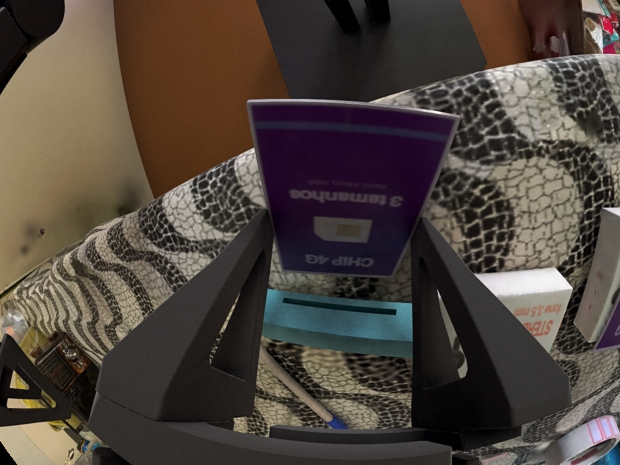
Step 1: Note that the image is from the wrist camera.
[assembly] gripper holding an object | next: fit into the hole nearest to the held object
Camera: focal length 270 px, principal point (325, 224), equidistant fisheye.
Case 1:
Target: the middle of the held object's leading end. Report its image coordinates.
(337, 274)

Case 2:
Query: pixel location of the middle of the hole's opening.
(337, 307)

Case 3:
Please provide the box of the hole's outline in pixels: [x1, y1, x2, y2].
[282, 297, 396, 315]

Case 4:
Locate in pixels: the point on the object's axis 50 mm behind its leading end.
(345, 209)

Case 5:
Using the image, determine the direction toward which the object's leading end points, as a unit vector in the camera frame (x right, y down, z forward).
[-0.02, 0.61, 0.79]

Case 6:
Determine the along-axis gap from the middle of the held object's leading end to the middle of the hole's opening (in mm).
6.4 mm

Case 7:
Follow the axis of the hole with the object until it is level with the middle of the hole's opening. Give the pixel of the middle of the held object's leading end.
(339, 281)

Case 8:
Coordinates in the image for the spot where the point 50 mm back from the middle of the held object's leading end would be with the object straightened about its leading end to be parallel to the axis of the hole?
(320, 197)

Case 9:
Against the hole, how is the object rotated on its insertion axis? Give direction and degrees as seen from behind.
Anticlockwise 8°

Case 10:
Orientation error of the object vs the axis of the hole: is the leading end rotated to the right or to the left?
left

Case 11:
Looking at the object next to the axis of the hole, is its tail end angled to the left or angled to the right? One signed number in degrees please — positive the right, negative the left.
9

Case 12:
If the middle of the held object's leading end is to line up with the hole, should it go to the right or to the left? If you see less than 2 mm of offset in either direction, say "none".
left

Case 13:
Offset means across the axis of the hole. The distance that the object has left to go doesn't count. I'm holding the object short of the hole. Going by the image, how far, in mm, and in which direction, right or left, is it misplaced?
4.1 mm, right

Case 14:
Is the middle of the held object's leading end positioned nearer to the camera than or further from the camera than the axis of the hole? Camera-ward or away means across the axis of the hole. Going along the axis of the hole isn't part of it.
further

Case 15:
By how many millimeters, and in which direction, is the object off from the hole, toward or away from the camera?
15.0 mm away from the camera

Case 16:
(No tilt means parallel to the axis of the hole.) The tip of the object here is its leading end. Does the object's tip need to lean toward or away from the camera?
It needs to lean toward the camera.

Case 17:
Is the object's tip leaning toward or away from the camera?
It's leaning away from the camera.

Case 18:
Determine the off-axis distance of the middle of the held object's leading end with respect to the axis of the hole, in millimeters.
15.5 mm
